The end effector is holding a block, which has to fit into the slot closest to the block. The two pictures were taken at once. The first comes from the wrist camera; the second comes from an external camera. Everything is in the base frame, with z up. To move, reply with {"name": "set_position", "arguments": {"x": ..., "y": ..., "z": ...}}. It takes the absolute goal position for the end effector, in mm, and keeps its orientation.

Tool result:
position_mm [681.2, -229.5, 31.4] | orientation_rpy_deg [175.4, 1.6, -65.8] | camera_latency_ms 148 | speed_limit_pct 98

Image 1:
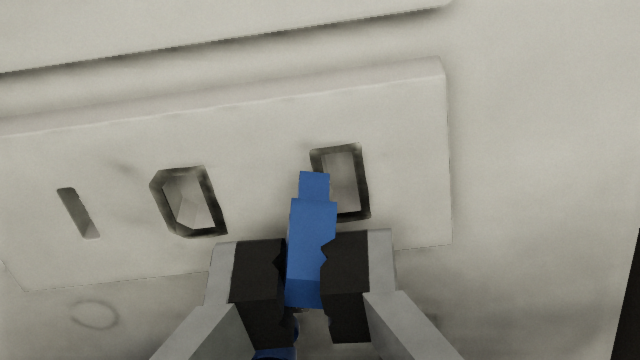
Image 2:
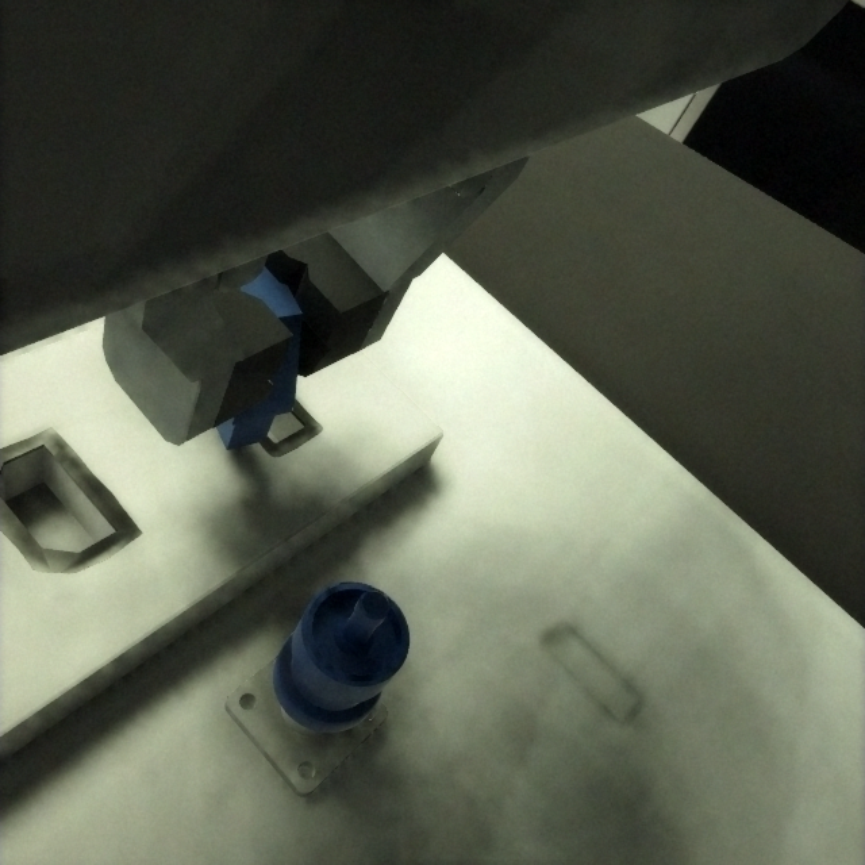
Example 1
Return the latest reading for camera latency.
148 ms
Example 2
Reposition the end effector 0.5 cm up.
{"name": "set_position", "arguments": {"x": 681.2, "y": -229.5, "z": 36.4}}
